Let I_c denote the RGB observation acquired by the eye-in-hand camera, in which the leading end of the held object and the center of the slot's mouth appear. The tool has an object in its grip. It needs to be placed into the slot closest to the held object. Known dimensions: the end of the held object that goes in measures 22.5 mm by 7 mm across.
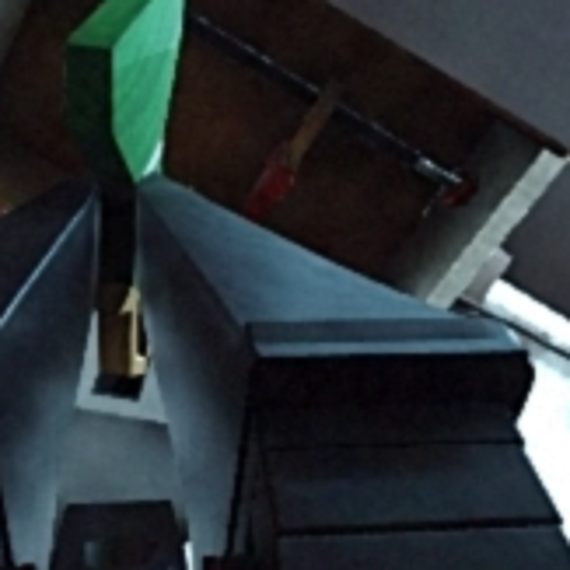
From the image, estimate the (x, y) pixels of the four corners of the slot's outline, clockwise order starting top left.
[122, 315], [160, 321], [137, 396], [94, 388]
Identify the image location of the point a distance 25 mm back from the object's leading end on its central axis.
[130, 286]
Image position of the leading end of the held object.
[130, 371]
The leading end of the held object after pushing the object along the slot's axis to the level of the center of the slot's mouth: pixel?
[130, 388]
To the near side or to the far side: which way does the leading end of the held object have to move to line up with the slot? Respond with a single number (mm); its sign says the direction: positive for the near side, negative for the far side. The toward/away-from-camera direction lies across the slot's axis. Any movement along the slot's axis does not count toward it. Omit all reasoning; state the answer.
-11.2
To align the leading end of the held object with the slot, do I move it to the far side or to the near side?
far side
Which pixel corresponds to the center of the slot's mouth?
[129, 353]
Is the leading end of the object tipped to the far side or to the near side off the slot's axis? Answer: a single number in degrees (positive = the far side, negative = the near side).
1
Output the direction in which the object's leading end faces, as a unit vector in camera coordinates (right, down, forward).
[-0.05, 0.81, 0.58]
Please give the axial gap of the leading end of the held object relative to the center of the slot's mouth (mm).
5.8
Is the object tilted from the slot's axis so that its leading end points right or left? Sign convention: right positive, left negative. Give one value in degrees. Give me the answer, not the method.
0
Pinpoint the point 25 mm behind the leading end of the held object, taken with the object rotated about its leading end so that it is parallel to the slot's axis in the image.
[130, 285]
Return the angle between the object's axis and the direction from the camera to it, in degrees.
42
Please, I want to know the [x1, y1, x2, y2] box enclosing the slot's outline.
[94, 315, 160, 396]
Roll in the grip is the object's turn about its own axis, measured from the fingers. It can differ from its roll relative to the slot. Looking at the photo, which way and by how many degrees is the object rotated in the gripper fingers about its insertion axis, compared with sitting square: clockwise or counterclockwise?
clockwise, 17°
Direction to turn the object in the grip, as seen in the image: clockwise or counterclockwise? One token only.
counterclockwise
